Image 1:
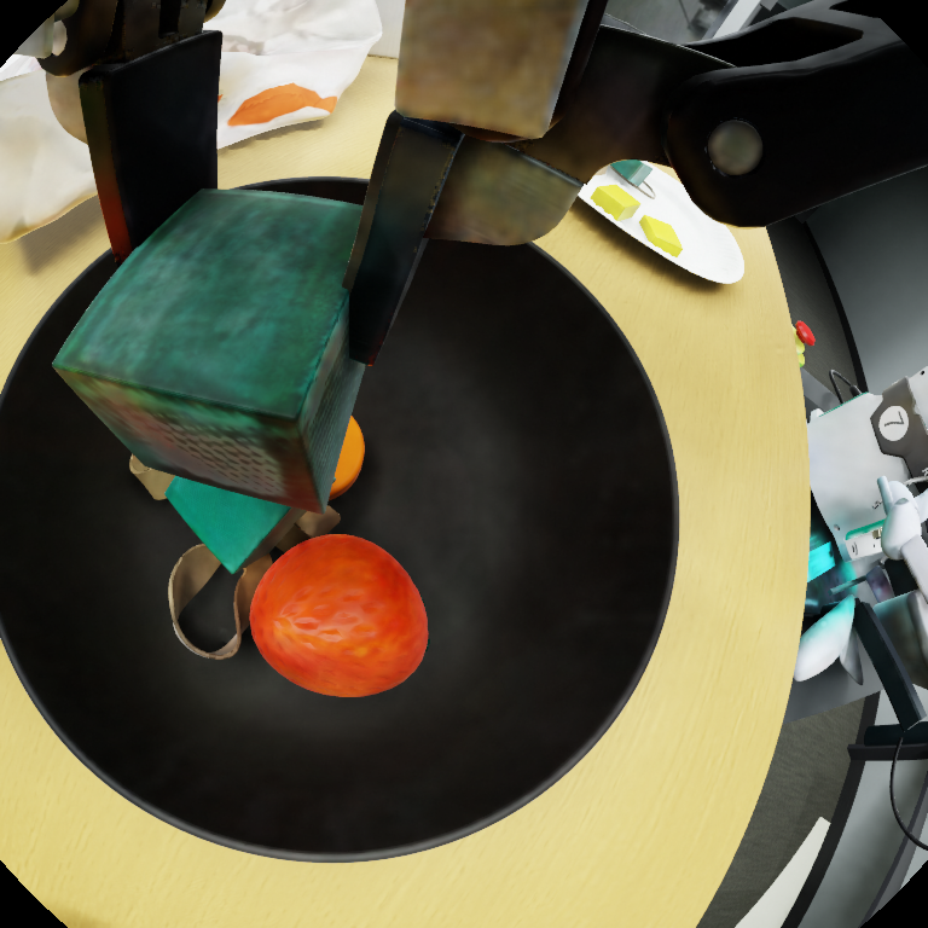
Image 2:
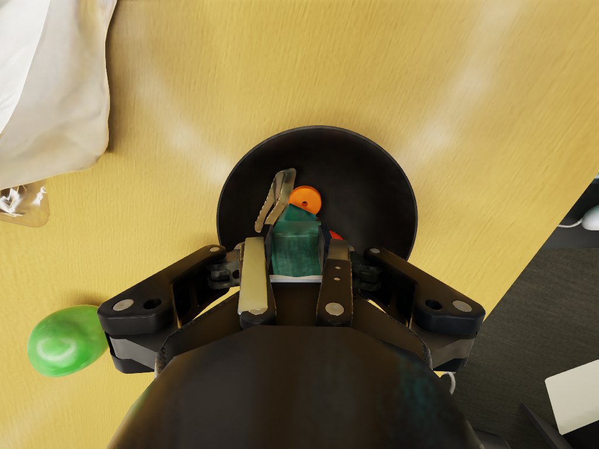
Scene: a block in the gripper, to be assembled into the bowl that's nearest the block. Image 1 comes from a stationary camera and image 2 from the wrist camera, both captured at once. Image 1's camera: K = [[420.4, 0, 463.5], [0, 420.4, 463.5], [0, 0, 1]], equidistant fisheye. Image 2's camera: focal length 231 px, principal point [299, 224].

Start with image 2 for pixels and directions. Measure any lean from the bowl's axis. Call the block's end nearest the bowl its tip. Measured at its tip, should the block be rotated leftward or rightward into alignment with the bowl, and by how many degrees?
Leftward, 3°
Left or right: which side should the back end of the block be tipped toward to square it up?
Right
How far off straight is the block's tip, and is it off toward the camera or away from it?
2°, away from the camera
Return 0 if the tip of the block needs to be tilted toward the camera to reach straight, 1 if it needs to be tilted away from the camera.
0
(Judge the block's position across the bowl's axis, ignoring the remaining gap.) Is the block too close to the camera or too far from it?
Too far
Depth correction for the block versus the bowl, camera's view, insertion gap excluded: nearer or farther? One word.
nearer
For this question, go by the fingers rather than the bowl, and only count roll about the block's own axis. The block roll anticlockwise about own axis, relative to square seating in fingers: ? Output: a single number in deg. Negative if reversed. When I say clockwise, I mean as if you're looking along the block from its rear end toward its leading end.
5
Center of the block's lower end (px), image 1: [261, 394]
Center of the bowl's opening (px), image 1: [326, 402]
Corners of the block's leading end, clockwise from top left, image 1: [222, 307], [377, 334], [325, 515], [140, 468]
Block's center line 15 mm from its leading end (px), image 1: [246, 340]
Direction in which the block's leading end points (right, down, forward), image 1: [-0.24, 0.41, 0.88]
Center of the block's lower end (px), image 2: [300, 242]
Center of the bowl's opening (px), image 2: [314, 234]
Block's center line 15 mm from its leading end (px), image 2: [298, 250]
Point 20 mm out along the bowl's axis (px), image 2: [314, 245]
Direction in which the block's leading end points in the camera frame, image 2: [0.11, -0.34, 0.93]
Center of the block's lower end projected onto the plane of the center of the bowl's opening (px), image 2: [301, 239]
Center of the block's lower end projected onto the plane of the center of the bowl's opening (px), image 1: [264, 407]
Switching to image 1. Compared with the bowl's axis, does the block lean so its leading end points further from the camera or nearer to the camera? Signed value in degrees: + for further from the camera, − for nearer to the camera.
-3
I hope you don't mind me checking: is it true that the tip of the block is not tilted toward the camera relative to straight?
No
